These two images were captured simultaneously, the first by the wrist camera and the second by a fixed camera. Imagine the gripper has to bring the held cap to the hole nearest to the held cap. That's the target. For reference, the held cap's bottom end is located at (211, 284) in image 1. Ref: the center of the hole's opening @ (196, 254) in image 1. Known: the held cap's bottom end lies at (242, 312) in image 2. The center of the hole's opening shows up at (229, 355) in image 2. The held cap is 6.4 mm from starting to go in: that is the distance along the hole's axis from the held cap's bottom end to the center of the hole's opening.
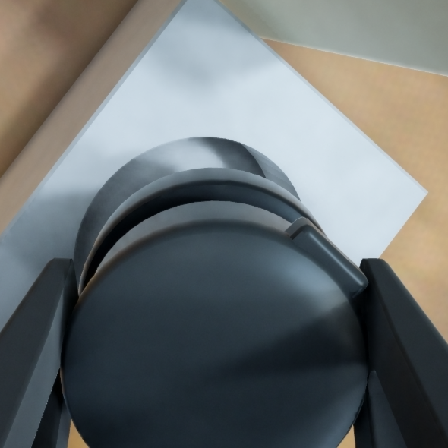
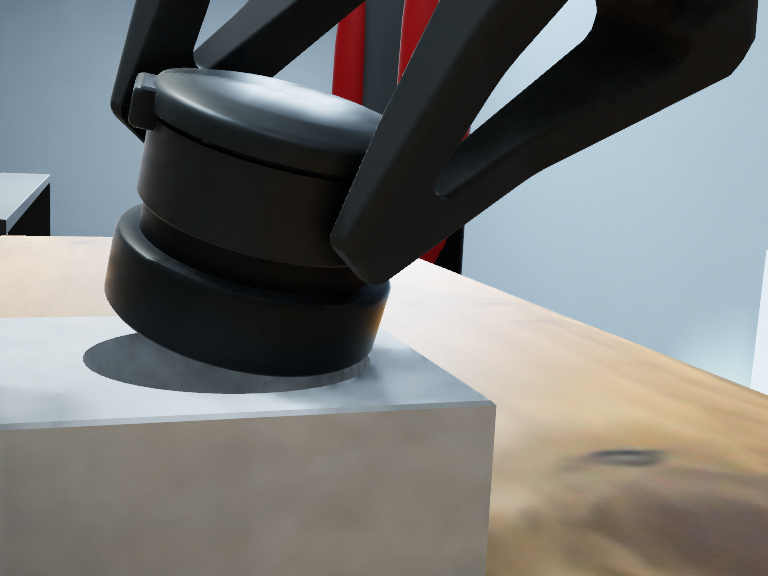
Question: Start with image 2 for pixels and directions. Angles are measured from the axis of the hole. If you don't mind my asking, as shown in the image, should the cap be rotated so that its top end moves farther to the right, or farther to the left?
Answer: Its top end should move 11° farther to the left.
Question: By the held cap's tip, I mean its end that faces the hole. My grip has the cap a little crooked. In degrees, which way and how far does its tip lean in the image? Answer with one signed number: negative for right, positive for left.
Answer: 11°
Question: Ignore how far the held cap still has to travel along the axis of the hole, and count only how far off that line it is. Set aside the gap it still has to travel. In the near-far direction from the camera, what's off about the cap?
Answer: It's too far from the camera.
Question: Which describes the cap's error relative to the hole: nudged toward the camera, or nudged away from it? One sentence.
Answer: It's nudged away from the camera.
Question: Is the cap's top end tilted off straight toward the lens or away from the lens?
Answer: Toward the lens, 13 degrees.
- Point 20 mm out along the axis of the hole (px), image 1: (236, 297)
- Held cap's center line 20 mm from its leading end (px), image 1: (219, 332)
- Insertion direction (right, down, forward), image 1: [-0.33, -0.23, 0.92]
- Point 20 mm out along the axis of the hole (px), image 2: (232, 231)
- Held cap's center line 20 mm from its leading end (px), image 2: (268, 198)
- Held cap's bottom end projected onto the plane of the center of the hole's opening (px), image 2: (241, 350)
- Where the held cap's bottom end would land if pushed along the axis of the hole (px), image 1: (199, 270)
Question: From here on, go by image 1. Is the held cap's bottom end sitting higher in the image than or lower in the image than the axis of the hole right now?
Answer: Lower
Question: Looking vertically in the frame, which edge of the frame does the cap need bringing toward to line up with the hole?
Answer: The top edge
